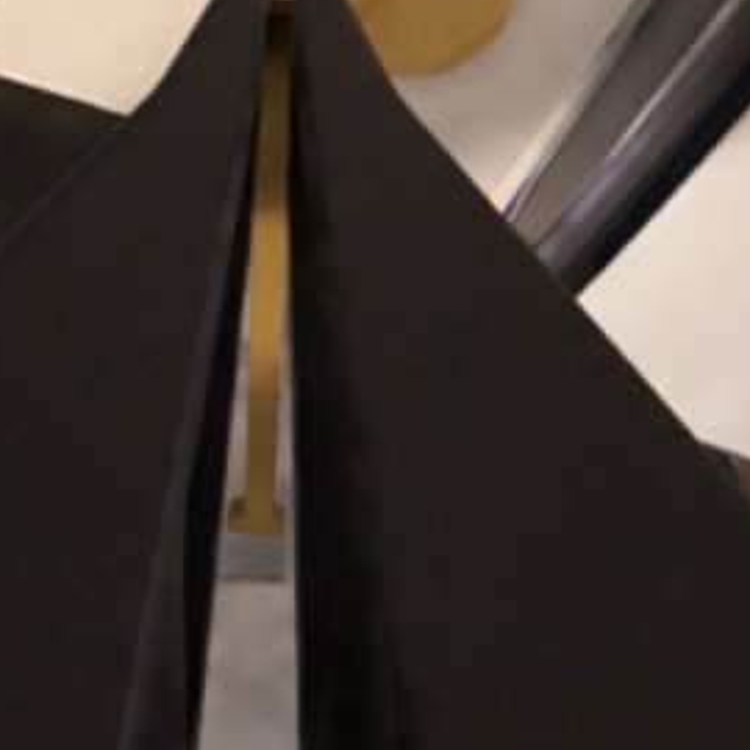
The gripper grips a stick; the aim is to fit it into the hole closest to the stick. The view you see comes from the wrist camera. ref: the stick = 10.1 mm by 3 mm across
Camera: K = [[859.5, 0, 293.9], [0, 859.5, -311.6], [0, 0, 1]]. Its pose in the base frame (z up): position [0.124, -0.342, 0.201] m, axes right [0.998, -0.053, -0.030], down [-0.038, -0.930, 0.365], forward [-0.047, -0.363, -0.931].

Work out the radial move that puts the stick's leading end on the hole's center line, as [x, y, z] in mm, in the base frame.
[-0.5, 0.1, -4.4]
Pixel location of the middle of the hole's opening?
[251, 560]
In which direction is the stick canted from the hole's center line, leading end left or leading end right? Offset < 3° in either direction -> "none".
none
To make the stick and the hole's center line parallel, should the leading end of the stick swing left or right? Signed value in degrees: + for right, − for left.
-0.9
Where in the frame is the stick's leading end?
[256, 525]
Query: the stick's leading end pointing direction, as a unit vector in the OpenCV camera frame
[-0.04, 0.93, 0.36]
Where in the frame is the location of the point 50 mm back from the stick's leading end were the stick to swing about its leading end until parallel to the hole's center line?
[268, 335]
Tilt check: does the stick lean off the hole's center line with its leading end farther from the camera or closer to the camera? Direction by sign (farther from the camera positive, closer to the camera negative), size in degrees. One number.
0.0
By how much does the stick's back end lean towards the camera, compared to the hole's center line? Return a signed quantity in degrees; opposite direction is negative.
0.0
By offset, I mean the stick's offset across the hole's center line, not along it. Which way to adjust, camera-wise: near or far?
Far.
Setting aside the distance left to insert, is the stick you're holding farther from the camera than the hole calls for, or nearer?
Nearer
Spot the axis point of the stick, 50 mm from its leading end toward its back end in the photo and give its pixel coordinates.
[263, 335]
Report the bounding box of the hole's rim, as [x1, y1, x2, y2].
[215, 539, 286, 582]
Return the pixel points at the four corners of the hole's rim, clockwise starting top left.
[217, 539], [286, 541], [286, 582], [215, 580]
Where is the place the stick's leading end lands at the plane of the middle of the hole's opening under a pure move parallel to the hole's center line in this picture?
[252, 592]
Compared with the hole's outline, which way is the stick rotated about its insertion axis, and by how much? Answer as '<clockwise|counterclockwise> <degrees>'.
clockwise 6.1
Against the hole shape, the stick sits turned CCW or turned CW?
CW
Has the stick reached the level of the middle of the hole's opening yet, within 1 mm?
no
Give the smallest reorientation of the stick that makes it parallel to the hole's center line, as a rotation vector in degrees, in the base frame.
[0, 0, -1]
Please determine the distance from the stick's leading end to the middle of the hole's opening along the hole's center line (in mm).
21 mm
